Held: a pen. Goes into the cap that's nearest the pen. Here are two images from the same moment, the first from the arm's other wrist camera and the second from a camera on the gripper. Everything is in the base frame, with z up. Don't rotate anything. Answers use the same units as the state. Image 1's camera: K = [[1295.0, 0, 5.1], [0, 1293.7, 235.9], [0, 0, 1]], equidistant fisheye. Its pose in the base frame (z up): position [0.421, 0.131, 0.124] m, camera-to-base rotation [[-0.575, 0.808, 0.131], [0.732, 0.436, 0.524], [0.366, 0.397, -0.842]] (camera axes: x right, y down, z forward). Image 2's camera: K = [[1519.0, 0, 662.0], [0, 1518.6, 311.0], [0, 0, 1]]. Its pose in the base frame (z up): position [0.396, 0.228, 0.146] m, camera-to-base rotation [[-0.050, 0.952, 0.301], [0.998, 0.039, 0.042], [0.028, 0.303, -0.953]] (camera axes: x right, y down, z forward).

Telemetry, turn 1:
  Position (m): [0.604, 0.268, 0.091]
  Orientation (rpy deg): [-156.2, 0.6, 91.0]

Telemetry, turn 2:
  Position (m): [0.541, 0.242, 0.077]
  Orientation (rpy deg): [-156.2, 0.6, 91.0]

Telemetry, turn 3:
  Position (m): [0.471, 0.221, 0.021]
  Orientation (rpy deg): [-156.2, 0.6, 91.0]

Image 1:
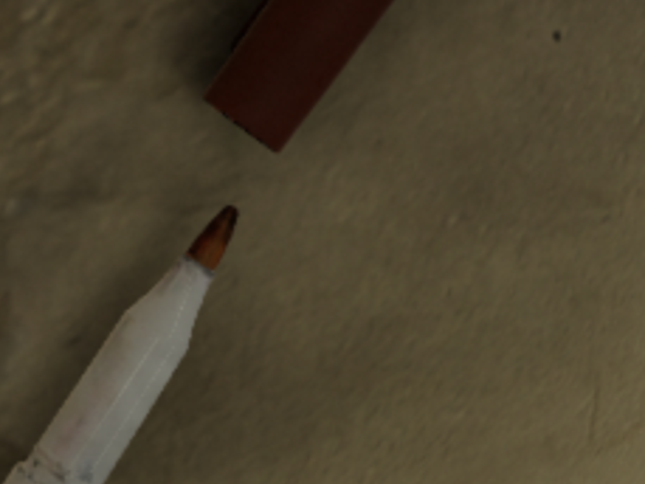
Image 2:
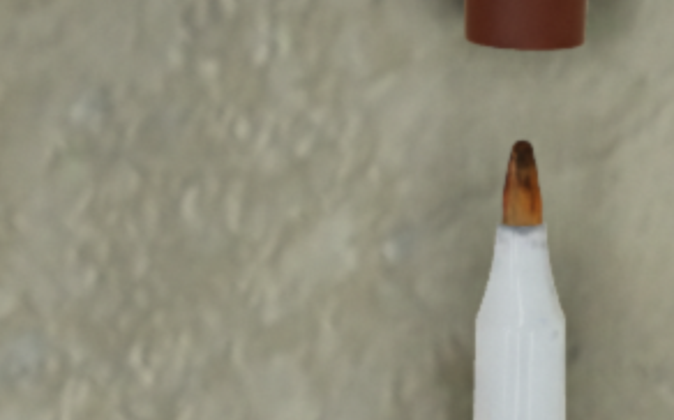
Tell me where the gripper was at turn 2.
[0.541, 0.242, 0.077]
